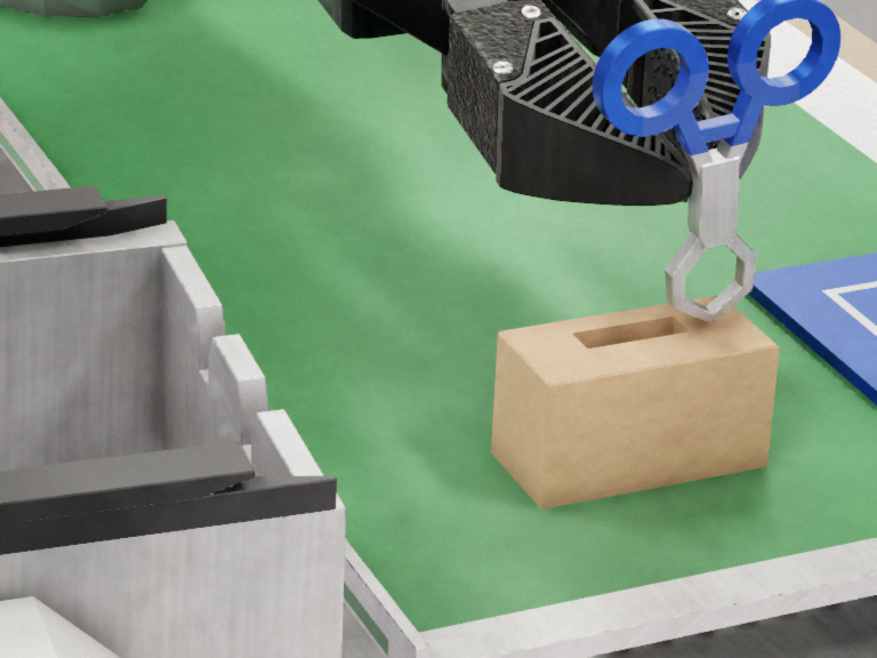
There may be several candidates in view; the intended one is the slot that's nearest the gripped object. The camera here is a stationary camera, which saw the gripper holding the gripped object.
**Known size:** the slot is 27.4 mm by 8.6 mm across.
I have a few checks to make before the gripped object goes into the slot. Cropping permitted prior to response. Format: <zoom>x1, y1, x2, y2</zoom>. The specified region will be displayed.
<zoom>407, 0, 877, 470</zoom>
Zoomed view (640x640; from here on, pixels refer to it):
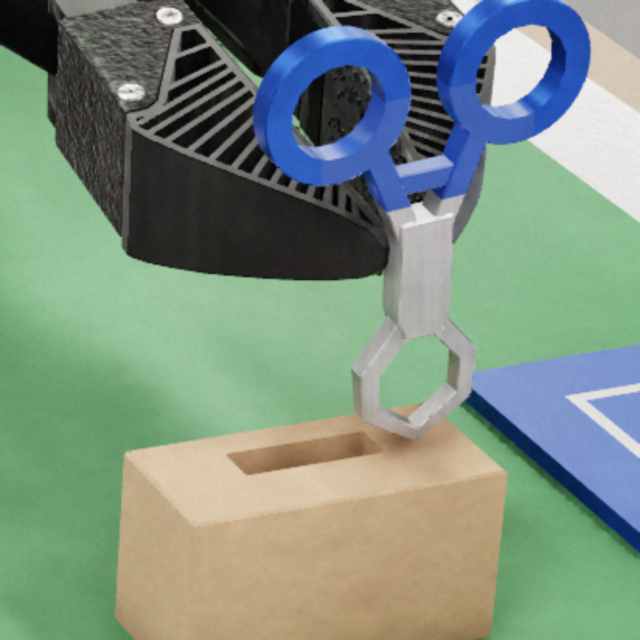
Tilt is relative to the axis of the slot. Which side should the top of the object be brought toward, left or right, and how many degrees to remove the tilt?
Right, 3°
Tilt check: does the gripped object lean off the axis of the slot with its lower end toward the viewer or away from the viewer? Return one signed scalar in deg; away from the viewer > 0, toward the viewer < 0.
6
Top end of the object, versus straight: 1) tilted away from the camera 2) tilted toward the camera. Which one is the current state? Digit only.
2
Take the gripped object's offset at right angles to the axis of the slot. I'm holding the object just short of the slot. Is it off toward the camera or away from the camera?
It's off away from the camera.
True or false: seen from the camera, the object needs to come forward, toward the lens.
True
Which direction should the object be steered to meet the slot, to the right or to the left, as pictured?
It should be steered to the left.
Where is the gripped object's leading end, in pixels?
(411, 435)
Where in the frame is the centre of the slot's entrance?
(305, 453)
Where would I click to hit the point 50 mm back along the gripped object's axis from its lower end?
(420, 185)
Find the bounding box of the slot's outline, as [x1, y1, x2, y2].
[224, 431, 385, 475]
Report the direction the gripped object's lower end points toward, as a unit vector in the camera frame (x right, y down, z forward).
[0.02, 0.84, 0.54]
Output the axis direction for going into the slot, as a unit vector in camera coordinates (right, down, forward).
[-0.04, 0.89, 0.45]
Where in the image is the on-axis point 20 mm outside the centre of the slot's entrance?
(313, 350)
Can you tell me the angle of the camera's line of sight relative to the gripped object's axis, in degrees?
58°
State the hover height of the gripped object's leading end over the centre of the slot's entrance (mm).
4 mm
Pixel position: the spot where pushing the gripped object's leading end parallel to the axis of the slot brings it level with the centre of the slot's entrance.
(409, 454)
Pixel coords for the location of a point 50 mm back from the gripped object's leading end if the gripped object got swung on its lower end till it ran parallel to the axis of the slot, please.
(435, 172)
